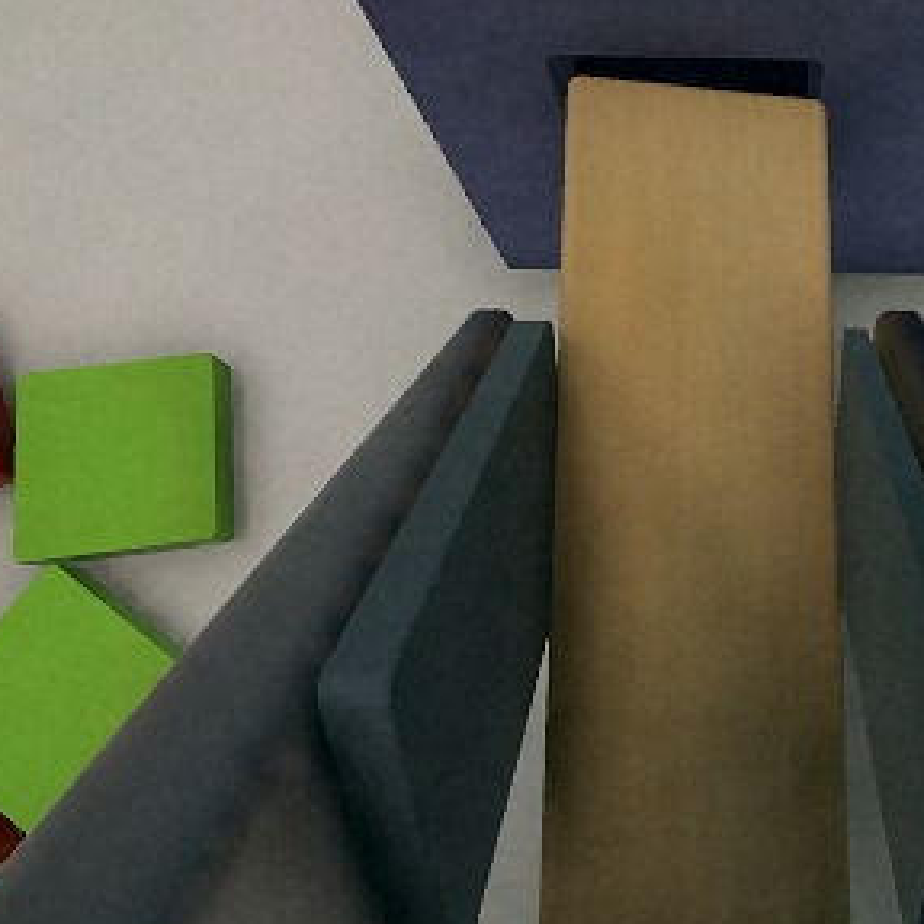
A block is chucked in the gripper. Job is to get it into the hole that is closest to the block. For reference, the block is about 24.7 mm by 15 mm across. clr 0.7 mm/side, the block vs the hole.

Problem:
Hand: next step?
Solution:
Twist the block 9° anticlockwise, as seen from its back end. Then guide it straight in.
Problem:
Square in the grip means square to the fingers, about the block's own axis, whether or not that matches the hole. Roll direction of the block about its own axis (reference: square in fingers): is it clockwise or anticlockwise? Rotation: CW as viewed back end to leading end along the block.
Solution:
Clockwise
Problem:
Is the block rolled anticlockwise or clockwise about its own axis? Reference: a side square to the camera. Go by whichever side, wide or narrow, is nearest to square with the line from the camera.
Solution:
Clockwise
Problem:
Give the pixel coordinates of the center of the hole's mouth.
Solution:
(688, 109)
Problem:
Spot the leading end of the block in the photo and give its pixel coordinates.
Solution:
(691, 127)
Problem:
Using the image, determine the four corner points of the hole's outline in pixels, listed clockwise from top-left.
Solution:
(543, 54), (825, 59), (808, 154), (572, 151)
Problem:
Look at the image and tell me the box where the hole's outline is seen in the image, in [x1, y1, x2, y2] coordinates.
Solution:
[543, 54, 825, 154]
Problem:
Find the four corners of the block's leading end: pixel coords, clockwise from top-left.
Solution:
(567, 68), (828, 95), (792, 175), (569, 156)
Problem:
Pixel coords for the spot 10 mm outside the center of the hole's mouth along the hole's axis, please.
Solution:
(686, 199)
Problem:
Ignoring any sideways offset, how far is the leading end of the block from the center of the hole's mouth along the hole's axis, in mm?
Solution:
1.7 mm
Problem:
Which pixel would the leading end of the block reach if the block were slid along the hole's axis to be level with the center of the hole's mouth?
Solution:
(692, 112)
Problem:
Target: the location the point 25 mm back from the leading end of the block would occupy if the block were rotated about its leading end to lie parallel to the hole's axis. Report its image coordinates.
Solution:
(688, 362)
